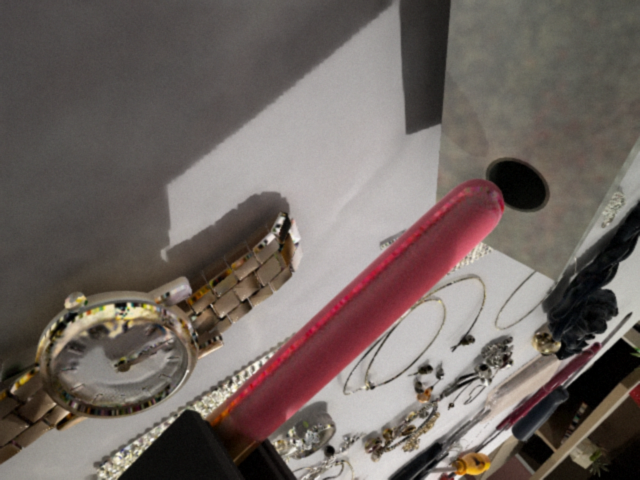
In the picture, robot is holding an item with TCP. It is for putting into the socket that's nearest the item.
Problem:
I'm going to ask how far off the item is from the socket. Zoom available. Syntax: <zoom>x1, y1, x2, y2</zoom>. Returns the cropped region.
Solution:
<zoom>300, 130, 580, 410</zoom>
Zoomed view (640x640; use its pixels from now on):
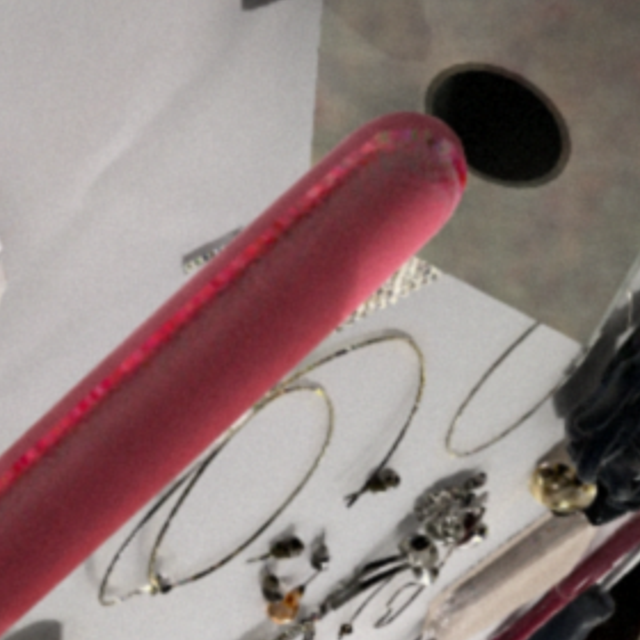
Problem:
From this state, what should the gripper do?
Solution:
Swing the item's rear end 10° right and 15° towards the camera, pivoting on its leading end. Shift the item 3.1 mm right and 0.8 mm away from the camera. Then slide it straight in.
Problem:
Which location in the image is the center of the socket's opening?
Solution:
[494, 128]
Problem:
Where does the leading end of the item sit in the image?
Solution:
[447, 132]
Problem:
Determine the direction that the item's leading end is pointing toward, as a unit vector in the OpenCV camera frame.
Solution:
[0.74, -0.67, 0.02]
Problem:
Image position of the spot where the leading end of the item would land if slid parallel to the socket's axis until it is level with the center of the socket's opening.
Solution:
[468, 104]
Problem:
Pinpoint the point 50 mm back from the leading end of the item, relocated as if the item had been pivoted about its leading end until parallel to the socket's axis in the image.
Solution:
[111, 572]
